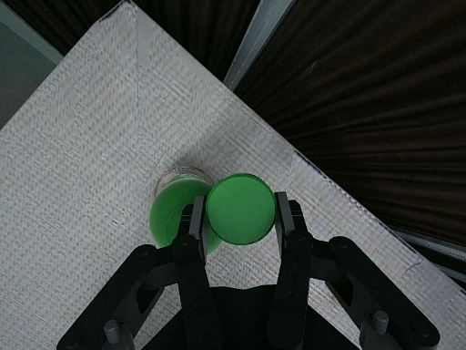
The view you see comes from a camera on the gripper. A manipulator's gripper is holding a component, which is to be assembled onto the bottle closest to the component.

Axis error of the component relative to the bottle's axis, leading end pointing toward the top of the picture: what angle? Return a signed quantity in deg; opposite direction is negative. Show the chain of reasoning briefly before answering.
Leading end at (241, 205)
10 mm back along its center line: (241, 208)
If it were straight, that would be at (244, 208)
The difference has a component of 0.2 px toward the bottom of the picture
At about 1.74 px/mm, that's 0.2 / 1.74 = 0.1 mm
Its back end leans asin(0.1 / 10) = 1° that way, so its leading end points toward the top of the picture
Final answer: 1
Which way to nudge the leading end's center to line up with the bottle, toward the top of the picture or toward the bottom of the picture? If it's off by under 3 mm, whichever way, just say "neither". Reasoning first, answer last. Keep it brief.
Leading end at (241, 205), bottle at (191, 231)
Gap along the axis ≈ 26.3 mm
Pushed straight on, it lands at (234, 201)
Its miss has a component of 29.6 px toward the top of the picture
Scale that way ≈ 1.49 px/mm
Offset = 29.6 / 1.49 = 19.9 mm
Final answer: down
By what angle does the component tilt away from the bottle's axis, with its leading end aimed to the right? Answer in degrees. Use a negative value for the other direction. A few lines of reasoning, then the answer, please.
Leading end at (241, 205)
10 mm back along its center line: (241, 208)
If it were straight, that would be at (244, 208)
The difference has a component of 2.8 px to the left
At about 1.72 px/mm, that's 2.8 / 1.72 = 1.6 mm
Its back end leans asin(1.6 / 10) = 9° that way, so its leading end points to the right
Final answer: 9
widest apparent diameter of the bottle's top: 51 px
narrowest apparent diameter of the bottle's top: 48 px
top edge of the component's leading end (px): (241, 172)
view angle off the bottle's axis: 11°
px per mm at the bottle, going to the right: 1.5
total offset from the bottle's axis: 35.3 mm
